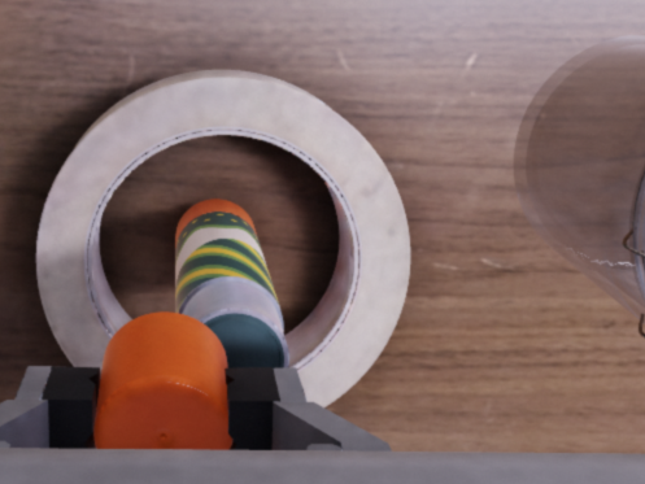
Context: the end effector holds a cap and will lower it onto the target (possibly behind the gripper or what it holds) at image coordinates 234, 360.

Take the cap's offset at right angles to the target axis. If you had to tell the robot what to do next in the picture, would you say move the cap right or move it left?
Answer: I'd say move it right.

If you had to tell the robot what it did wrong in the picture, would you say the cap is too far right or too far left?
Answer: I'd say it's too far left.

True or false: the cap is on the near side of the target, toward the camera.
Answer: True

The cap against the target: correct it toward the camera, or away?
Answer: away

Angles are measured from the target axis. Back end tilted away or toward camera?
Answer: away

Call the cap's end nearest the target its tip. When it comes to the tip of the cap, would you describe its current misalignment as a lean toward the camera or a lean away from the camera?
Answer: Toward
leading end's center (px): [165, 366]
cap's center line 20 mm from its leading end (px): [163, 424]
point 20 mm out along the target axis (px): [241, 402]
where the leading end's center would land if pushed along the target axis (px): [165, 352]
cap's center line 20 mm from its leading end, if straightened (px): [163, 411]
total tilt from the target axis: 8°
